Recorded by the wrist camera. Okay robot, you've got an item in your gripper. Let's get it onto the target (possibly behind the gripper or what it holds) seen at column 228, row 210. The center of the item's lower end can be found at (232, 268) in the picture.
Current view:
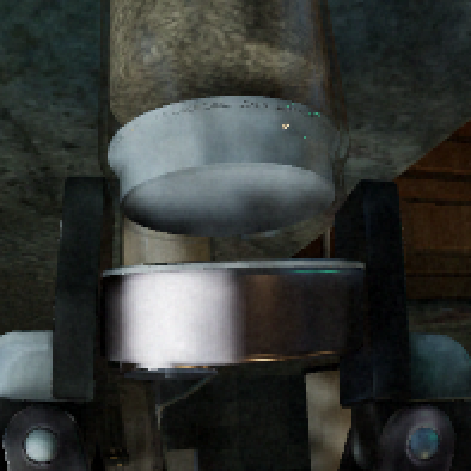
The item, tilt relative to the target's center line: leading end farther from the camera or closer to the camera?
closer

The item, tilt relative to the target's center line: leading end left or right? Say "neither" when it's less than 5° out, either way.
neither

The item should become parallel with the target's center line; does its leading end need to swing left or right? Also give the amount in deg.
left, 1.6°

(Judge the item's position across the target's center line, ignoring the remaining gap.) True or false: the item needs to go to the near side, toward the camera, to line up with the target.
True

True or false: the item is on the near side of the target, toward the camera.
False
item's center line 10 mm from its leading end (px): (234, 327)
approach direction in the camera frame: [-0.04, -0.95, 0.31]
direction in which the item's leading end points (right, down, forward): [-0.03, -0.99, 0.12]
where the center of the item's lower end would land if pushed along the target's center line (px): (229, 216)
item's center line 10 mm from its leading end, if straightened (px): (236, 326)
